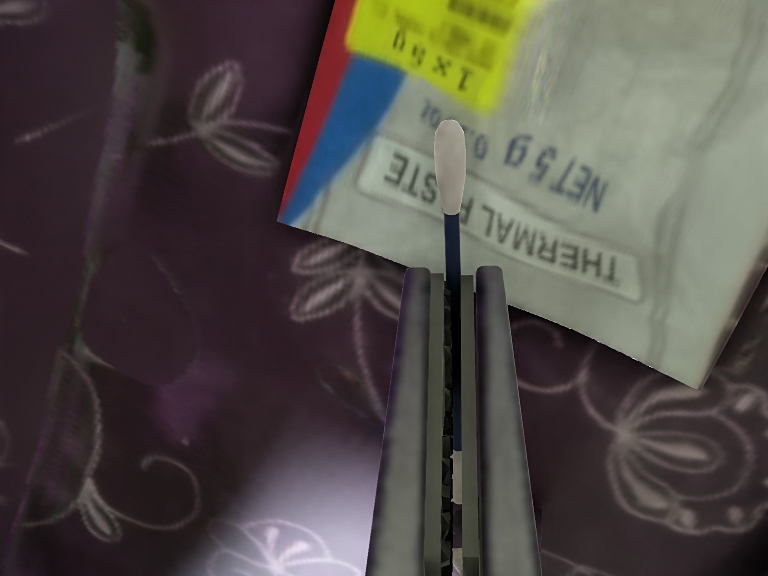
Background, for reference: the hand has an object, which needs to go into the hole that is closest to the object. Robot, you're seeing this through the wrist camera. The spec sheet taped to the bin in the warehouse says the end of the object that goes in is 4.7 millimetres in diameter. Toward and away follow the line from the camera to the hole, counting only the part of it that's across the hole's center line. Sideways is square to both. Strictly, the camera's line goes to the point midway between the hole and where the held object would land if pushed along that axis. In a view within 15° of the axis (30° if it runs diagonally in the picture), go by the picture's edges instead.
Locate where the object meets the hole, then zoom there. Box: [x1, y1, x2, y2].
[330, 390, 500, 560]
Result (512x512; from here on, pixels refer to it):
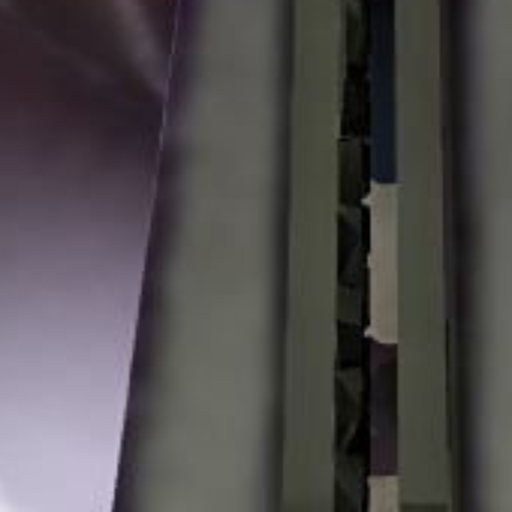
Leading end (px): [390, 334]
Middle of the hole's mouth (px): [400, 395]
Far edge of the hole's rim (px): [381, 364]
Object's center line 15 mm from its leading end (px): [385, 170]
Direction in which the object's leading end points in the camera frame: [0.07, 0.80, 0.59]
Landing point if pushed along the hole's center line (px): [400, 350]
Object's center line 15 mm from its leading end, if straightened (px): [293, 182]
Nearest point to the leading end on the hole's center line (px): [390, 380]
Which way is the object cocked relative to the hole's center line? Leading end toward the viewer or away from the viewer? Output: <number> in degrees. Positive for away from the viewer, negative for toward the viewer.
10
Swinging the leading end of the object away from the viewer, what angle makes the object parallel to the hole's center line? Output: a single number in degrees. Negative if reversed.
-10
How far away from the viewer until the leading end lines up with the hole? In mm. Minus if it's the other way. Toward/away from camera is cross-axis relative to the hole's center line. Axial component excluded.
-3.3
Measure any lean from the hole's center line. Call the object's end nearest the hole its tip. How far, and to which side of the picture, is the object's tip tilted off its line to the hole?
20° to the left
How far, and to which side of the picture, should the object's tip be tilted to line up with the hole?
20° to the right
